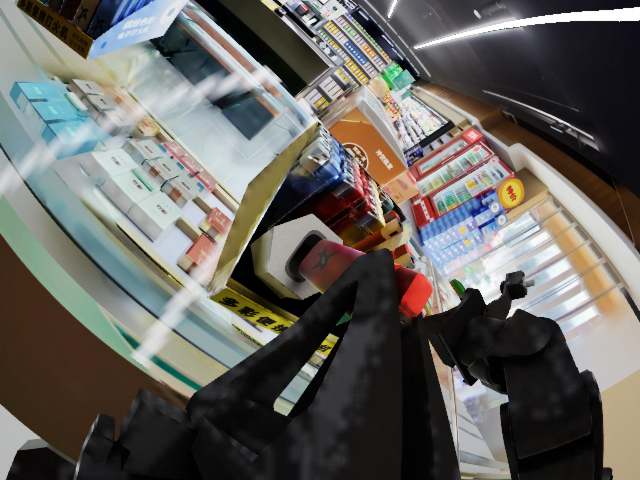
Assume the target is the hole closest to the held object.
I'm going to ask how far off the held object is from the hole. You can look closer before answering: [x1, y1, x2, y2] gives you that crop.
[270, 230, 370, 330]
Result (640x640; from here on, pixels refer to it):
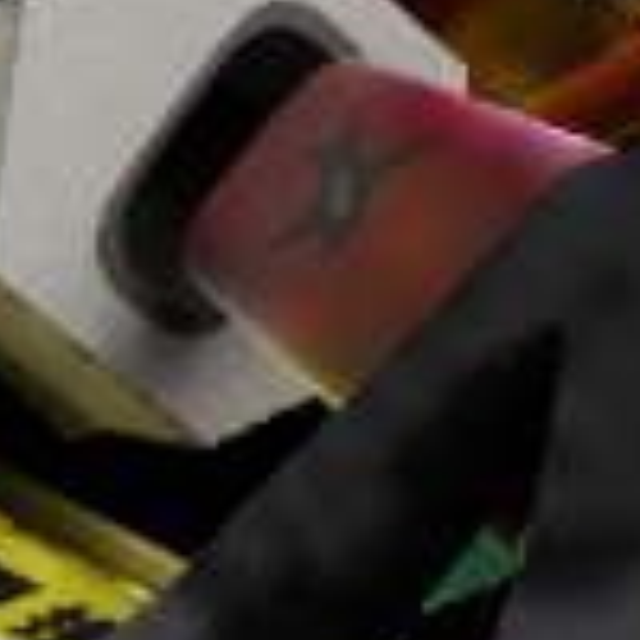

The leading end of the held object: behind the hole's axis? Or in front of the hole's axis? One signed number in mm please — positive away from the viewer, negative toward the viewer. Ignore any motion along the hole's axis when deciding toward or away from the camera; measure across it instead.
1.5

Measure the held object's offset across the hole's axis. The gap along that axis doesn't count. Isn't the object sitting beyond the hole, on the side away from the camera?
Yes

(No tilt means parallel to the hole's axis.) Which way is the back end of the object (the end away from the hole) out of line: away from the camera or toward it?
Toward it

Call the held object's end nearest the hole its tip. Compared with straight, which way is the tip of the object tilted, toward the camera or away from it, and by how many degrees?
Away from the camera, 6°

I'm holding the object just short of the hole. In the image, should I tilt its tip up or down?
Down

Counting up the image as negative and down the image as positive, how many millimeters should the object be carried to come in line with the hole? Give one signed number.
-1.9 mm
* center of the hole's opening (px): (240, 165)
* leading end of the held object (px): (287, 178)
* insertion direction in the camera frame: [-0.40, 0.13, 0.91]
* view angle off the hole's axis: 21°
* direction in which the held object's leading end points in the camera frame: [-0.35, -0.14, 0.93]
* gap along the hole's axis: 5.9 mm
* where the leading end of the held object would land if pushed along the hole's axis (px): (261, 183)
